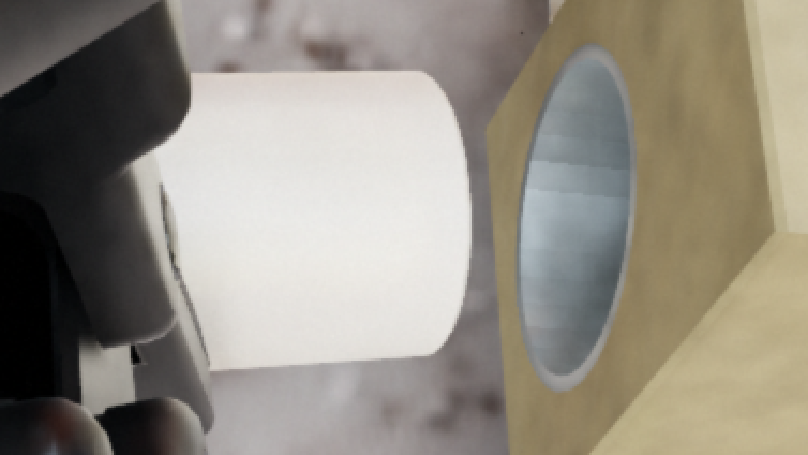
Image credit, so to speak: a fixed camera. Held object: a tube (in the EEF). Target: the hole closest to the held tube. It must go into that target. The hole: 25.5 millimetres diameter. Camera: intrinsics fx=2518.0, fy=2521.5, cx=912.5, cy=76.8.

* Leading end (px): x=424, y=212
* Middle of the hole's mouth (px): x=572, y=216
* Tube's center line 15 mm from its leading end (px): x=232, y=220
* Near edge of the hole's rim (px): x=628, y=221
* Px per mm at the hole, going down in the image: 12.5
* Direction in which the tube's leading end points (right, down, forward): [0.87, -0.01, 0.49]
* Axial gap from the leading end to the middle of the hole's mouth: 12 mm

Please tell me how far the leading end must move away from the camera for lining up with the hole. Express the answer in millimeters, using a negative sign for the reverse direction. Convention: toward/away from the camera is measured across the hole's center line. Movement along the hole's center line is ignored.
0

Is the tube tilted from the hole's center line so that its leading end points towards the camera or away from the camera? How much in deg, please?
Away, 3°

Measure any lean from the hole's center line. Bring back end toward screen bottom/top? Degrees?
Toward screen top, 7°

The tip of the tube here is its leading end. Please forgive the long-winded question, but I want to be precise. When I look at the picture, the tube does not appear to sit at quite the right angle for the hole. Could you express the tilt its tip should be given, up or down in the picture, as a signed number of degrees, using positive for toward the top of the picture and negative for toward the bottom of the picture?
-7°
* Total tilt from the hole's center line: 8°
